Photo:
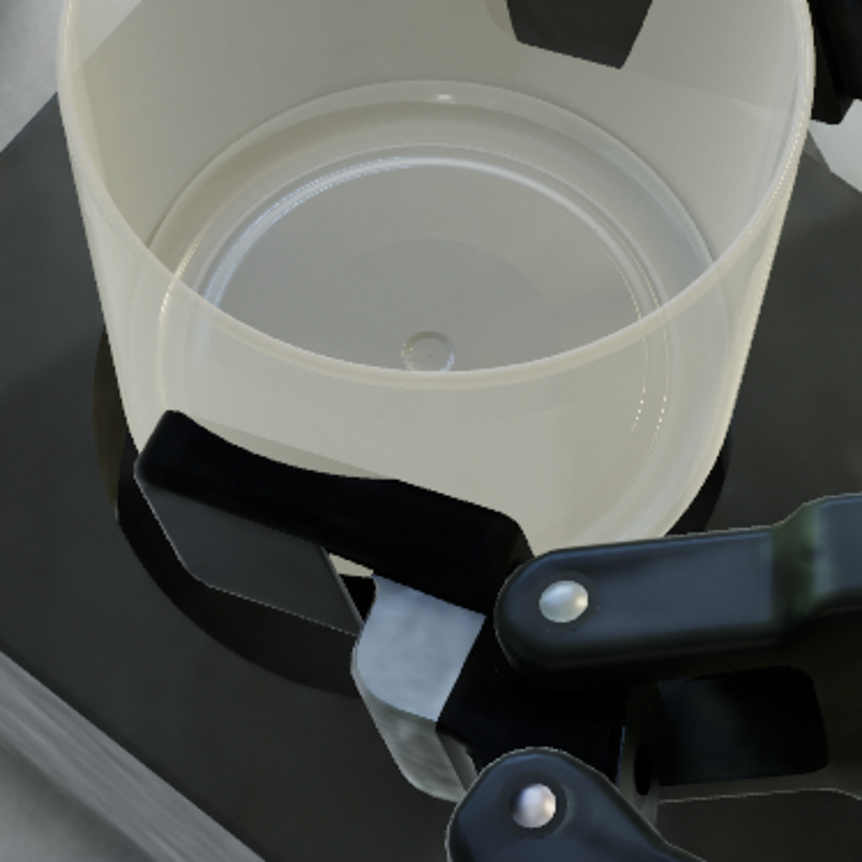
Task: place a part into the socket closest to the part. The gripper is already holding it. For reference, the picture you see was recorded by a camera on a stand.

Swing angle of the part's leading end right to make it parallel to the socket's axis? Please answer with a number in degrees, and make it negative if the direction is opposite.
+2

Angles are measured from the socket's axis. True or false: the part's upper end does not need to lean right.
true

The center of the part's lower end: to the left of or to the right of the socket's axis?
right

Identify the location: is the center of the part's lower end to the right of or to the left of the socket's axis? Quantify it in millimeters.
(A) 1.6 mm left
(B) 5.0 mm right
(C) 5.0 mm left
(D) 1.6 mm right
D

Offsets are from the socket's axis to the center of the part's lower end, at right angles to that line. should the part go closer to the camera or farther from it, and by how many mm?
farther from the camera, 2.9 mm

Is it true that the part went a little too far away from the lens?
No

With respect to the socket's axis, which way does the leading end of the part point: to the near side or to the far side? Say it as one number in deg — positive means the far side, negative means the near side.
-5

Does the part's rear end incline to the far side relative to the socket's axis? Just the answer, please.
yes
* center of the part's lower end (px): (428, 362)
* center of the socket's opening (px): (414, 392)
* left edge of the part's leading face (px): (131, 376)
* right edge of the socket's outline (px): (735, 372)
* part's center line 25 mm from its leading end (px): (431, 239)
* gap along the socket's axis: 15.6 mm
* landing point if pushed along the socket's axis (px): (432, 419)
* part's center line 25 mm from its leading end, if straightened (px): (423, 263)
